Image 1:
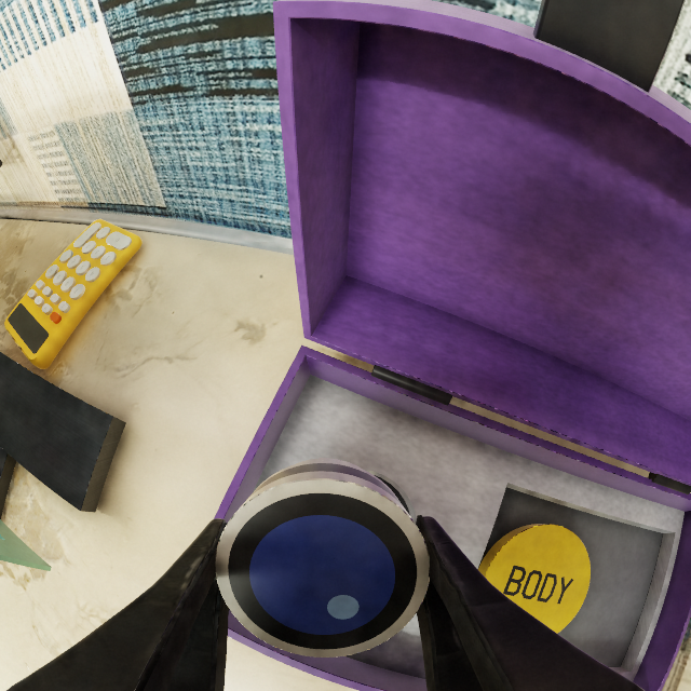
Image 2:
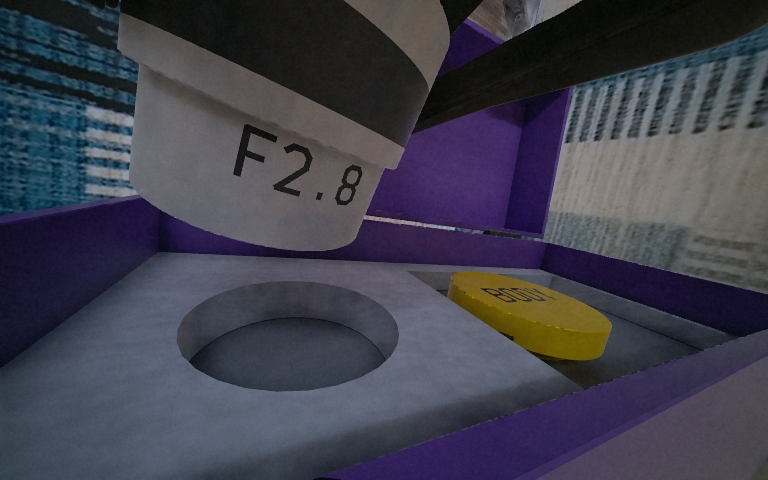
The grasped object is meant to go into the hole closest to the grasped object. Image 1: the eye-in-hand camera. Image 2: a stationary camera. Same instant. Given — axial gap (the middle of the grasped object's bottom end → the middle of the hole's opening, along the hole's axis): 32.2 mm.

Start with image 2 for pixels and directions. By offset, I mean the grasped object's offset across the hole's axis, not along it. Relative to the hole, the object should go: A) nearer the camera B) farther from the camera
B
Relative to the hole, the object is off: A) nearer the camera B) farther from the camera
A
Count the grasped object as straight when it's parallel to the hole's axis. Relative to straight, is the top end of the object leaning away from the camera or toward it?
It leans 13.5 degrees toward the camera.
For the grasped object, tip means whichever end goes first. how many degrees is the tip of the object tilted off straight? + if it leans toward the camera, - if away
-13.5°
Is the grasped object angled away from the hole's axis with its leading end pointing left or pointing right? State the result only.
left
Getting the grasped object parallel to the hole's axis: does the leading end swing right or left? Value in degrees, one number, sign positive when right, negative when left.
10.0
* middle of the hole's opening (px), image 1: (354, 529)
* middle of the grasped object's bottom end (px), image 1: (324, 521)
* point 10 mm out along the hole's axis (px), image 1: (354, 531)
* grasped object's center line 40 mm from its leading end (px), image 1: (322, 569)
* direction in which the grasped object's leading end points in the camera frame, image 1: [-0.04, 0.16, 0.99]
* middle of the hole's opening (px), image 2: (302, 316)
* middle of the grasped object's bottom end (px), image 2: (265, 201)
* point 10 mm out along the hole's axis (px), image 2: (306, 284)
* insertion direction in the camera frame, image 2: [-0.17, 0.97, 0.16]
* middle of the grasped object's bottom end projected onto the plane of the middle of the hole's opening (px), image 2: (254, 318)
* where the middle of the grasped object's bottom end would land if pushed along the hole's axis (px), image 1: (328, 518)
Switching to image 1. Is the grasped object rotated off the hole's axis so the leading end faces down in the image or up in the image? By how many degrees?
up, 16.6°
